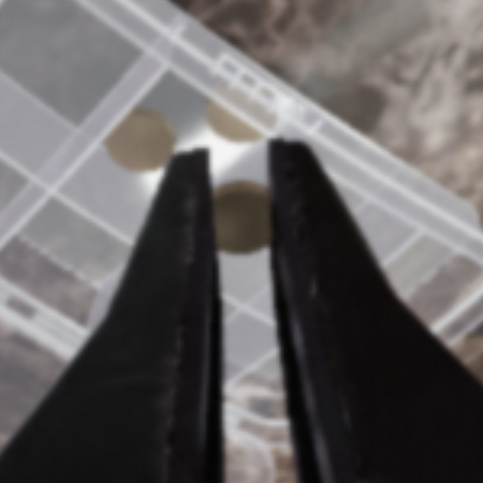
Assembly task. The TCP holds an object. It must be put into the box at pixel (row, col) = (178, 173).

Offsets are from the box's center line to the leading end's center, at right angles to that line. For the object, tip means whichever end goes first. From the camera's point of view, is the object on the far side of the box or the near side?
The far side
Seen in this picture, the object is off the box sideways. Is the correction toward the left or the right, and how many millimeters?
Toward the left, 10 mm
